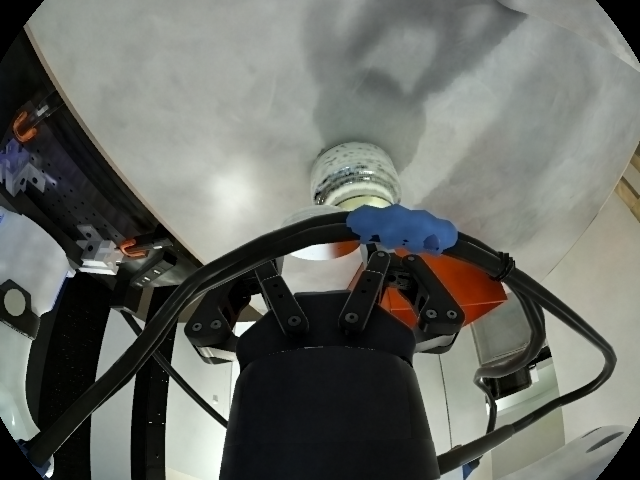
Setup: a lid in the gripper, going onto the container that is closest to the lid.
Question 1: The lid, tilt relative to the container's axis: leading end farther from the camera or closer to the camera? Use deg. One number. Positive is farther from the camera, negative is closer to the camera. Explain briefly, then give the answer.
Leading end at x=320, y=228
10 mm back along its center line: x=321, y=240
If it were straight, that would be at x=321, y=239
The difference has a component of 1.1 px farther from the camera
At about 0.8 px/mm, that's 1.1 / 0.8 = 1.4 mm
Its tail end leans asin(1.4 / 10) = 8° that way, so its leading end points closer to the camera
Answer: -8
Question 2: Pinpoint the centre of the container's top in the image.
x=361, y=222
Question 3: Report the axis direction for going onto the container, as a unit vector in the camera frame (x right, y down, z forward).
[-0.04, -0.80, 0.60]
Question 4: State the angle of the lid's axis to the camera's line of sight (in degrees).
58 degrees
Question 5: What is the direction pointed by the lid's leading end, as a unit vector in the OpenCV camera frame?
[-0.04, -0.87, 0.49]
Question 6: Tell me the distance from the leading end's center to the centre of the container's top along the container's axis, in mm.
4.8 mm
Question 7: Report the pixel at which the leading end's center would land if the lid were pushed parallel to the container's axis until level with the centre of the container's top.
x=320, y=224
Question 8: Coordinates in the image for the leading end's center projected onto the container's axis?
x=362, y=226
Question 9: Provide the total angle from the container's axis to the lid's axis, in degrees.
8 degrees
